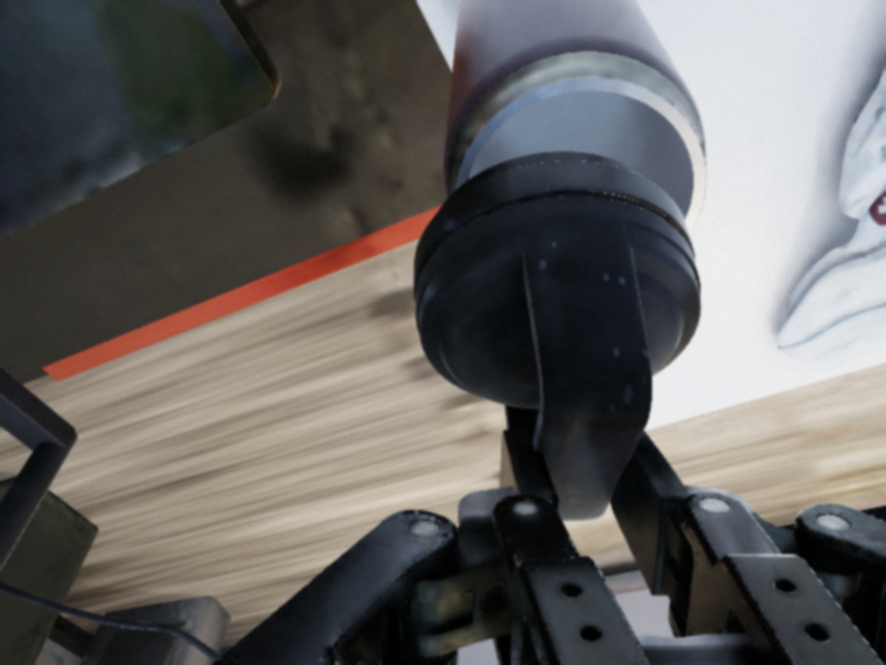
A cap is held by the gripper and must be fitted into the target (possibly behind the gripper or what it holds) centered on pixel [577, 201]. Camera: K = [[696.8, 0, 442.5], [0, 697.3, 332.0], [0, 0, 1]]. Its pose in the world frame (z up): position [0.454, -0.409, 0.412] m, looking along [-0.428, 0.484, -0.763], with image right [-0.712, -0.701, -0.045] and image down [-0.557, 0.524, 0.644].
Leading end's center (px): [545, 246]
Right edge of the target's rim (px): [694, 178]
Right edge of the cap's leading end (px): [667, 223]
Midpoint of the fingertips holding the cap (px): [568, 464]
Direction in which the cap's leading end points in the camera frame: [-0.01, -0.80, 0.59]
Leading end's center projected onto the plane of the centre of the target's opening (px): [541, 210]

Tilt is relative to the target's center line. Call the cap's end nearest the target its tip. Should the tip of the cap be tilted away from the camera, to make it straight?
Yes

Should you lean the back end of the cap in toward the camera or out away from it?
toward

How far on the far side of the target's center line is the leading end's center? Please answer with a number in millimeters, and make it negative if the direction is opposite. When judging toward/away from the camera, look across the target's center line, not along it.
0.7

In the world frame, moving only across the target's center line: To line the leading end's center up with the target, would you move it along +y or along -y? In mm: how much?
-y, 10.2 mm

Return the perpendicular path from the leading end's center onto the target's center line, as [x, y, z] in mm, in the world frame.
[-5.4, -10.2, 0.0]

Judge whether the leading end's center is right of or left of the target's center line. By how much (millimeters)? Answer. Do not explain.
Left, 11.5 mm

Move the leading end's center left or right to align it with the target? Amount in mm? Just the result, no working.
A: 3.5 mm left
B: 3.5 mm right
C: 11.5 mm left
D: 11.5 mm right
D

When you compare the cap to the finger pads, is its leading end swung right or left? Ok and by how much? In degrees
0°
